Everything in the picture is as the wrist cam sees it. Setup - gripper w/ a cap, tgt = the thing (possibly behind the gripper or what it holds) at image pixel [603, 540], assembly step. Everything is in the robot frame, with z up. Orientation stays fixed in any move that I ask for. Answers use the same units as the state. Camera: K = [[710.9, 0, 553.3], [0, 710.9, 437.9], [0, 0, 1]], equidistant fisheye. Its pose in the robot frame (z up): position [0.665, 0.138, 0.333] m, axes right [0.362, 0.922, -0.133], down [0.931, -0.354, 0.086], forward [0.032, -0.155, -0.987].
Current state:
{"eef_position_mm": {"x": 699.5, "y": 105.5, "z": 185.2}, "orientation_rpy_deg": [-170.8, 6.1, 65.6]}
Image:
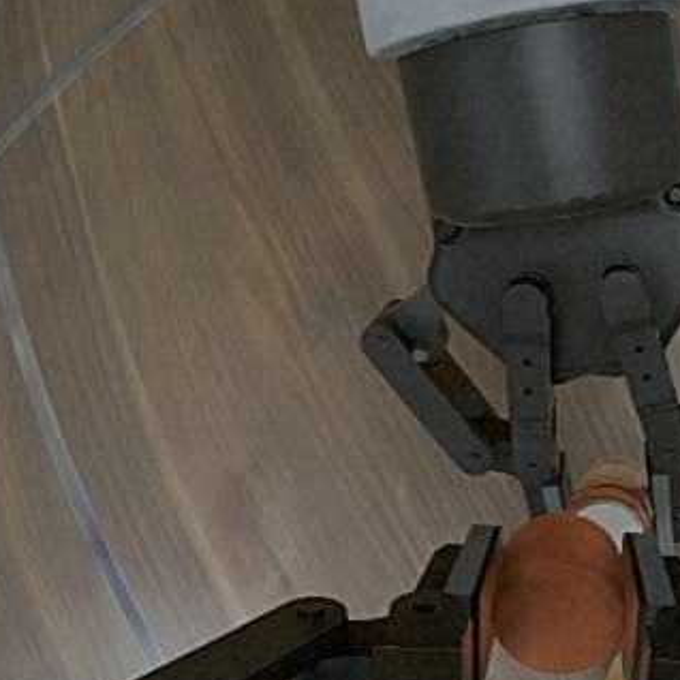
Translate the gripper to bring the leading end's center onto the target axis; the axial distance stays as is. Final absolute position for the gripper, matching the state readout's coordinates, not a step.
{"x": 704.0, "y": 111.4, "z": 185.2}
